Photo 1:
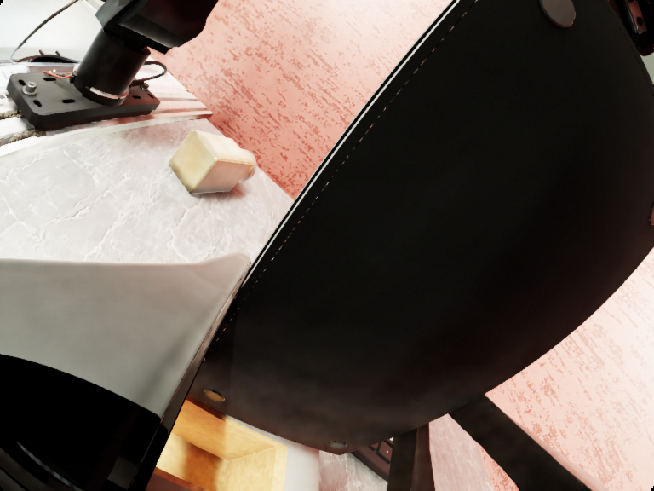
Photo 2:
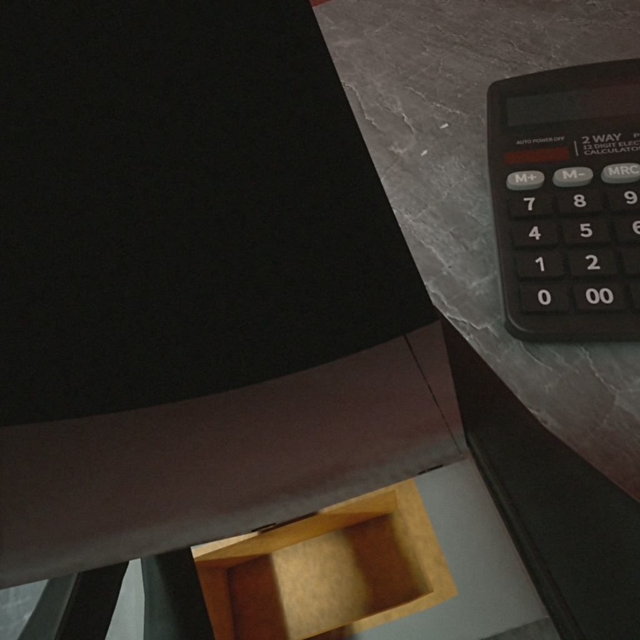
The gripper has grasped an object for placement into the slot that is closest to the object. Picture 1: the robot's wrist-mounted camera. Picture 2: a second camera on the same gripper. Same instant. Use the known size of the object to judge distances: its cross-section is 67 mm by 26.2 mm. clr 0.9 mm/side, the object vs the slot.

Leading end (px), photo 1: [272, 402]
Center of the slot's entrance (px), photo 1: [191, 441]
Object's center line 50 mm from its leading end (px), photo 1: [354, 344]
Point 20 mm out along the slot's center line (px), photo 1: [220, 430]
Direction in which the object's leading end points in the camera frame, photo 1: [-0.57, 0.68, 0.47]
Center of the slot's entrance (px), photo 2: [299, 577]
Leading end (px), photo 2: [341, 452]
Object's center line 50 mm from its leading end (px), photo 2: [269, 436]
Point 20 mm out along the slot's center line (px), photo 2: [281, 574]
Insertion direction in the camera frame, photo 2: [0.18, 0.53, 0.83]
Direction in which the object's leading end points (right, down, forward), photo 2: [0.32, 0.34, 0.89]
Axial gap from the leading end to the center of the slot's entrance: 10.4 mm
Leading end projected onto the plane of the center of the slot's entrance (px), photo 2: [345, 461]
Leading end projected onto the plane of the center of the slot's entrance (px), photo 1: [256, 410]

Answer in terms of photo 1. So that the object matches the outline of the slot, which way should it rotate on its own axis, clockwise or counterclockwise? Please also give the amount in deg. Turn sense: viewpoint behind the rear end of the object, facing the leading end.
Counterclockwise, 1 deg

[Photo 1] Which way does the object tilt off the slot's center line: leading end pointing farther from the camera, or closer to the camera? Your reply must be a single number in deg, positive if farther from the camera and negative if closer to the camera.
14

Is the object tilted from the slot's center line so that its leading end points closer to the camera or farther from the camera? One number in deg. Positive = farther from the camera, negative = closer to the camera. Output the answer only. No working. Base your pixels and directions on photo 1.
14

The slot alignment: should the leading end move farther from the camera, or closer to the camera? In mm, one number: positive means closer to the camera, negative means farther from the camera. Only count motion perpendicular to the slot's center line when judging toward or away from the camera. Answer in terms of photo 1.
34.3

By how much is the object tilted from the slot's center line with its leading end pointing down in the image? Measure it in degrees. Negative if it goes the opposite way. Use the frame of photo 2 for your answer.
-11

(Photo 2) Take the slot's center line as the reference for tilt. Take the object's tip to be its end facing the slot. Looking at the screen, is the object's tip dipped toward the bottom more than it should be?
No
